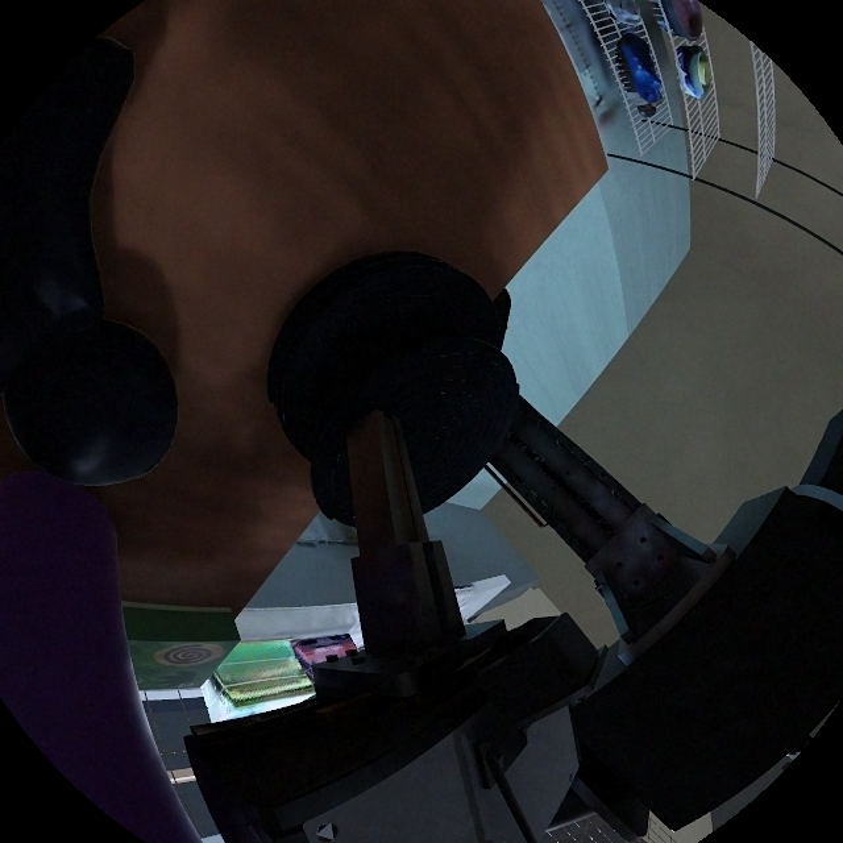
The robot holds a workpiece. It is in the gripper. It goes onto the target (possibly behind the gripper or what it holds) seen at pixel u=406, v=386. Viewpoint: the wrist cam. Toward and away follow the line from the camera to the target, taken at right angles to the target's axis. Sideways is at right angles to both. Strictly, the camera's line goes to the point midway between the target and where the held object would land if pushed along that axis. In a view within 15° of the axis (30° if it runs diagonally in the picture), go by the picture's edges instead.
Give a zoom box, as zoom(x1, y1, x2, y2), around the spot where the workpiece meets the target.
zoom(200, 210, 680, 690)
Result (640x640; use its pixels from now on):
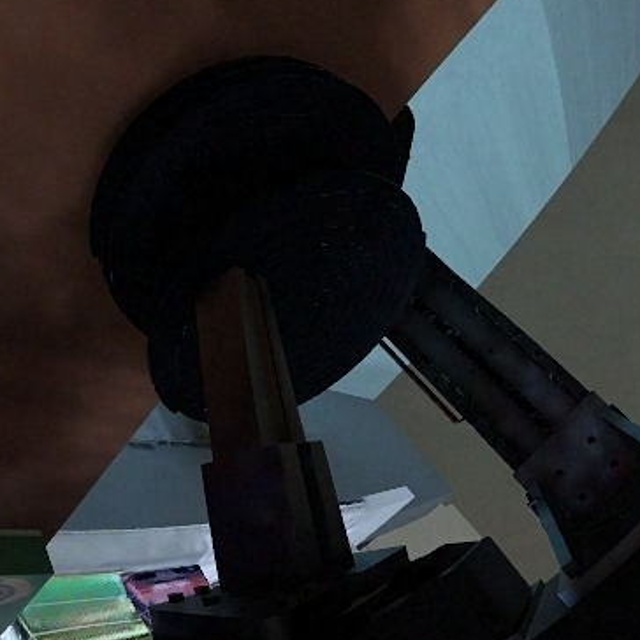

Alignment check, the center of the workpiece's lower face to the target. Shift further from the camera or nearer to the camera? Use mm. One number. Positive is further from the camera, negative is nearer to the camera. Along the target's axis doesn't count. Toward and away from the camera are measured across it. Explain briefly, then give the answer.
Leading end at (300, 314), target at (275, 235)
Gap along the axis ≈ 18.0 mm
Pushed straight on, it lands at (276, 285)
Its miss has a component of 37.8 px further from the camera
Scale that way ≈ 1.75 px/mm
Offset = 37.8 / 1.75 = 21.6 mm
Final answer: -21.6

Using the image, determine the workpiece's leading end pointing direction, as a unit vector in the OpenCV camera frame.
[-0.53, -0.60, 0.60]

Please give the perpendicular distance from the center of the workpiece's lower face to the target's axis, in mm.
25.1 mm
